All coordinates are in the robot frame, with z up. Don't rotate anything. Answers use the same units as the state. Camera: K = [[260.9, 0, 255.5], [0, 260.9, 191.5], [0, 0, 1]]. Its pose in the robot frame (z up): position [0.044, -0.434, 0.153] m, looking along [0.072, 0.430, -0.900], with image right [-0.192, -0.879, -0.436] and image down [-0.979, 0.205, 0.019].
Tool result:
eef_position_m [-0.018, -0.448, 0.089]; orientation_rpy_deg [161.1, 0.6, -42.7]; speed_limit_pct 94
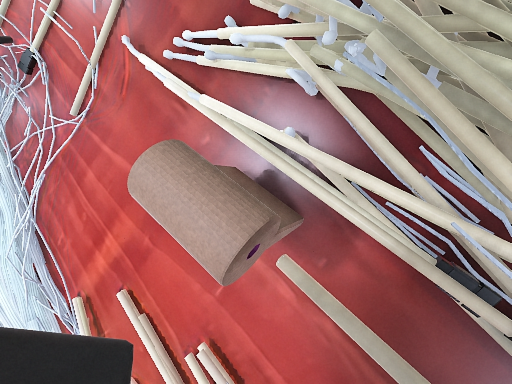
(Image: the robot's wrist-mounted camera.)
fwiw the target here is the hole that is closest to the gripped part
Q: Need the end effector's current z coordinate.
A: 0.089 m
